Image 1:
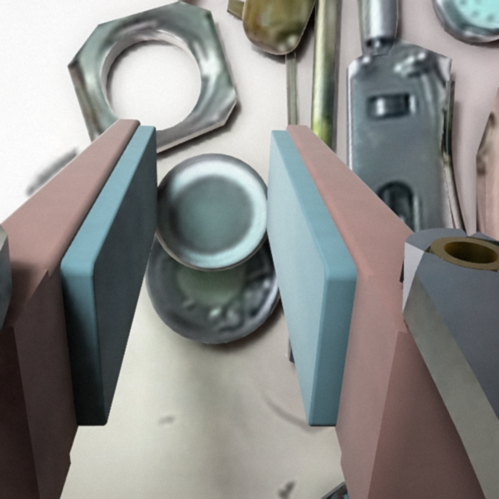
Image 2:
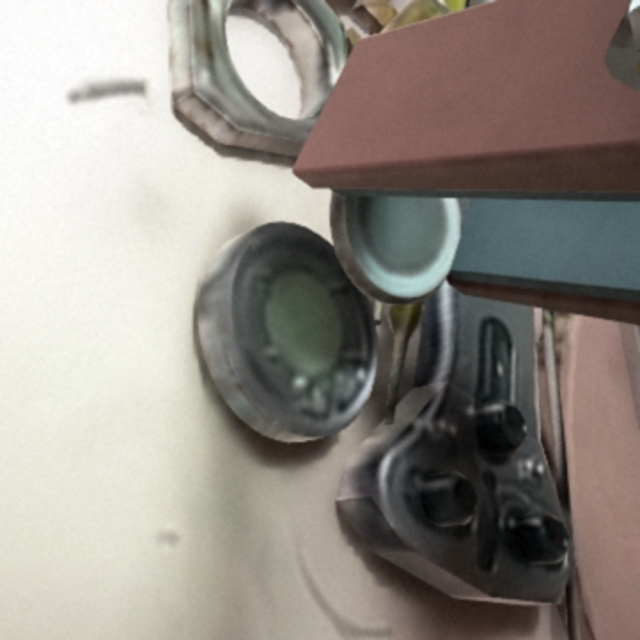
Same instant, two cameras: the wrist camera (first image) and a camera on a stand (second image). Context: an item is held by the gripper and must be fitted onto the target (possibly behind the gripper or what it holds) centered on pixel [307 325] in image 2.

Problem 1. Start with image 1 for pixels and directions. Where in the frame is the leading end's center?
(212, 212)

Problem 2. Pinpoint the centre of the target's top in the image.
(213, 271)

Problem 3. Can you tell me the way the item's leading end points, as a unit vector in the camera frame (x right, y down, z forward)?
[-0.06, -0.24, 0.97]

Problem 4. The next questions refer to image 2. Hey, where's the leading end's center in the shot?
(389, 222)

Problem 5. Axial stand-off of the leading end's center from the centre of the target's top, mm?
13 mm

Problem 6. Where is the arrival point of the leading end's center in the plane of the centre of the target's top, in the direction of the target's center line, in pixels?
(318, 250)

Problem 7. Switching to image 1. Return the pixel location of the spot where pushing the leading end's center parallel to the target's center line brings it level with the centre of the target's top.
(212, 215)

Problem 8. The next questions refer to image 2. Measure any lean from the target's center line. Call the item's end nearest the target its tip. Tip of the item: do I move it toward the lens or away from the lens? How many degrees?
Toward the lens, 8°

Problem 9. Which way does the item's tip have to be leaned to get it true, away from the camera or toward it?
Toward

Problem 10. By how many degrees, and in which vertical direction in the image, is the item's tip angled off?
10° up

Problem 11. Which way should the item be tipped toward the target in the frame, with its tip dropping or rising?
dropping

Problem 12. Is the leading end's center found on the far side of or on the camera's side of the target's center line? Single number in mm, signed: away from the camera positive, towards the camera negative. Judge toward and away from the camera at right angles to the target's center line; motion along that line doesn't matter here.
8

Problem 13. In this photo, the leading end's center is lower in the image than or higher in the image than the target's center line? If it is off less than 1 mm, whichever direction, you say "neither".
Higher

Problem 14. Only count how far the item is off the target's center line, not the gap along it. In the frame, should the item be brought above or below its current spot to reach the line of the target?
Below
